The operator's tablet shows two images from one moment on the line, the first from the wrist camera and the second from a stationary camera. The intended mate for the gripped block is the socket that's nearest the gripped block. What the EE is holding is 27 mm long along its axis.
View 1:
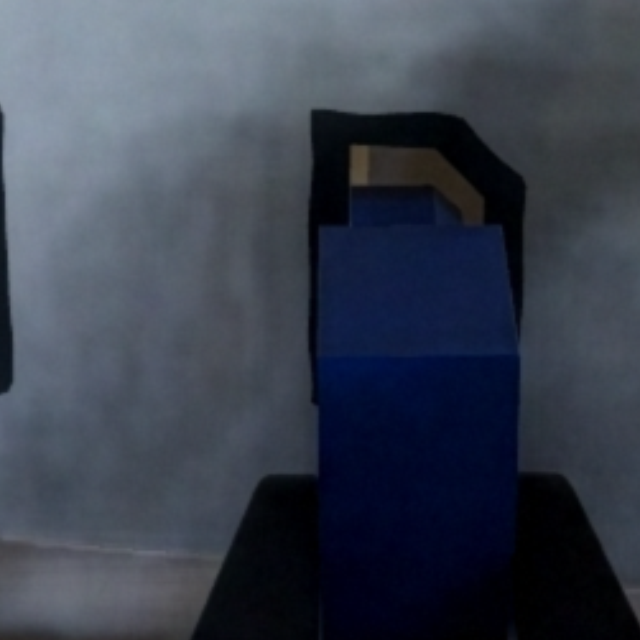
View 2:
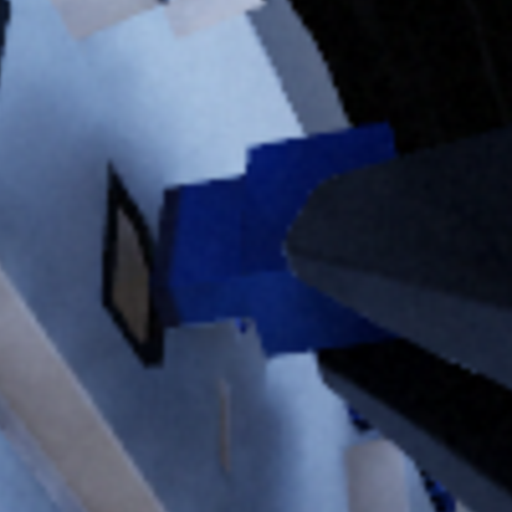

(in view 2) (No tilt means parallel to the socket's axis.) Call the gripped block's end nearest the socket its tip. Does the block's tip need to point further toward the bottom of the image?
Yes
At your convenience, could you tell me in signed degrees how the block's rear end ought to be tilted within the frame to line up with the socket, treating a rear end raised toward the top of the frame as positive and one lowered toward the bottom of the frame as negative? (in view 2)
+10°
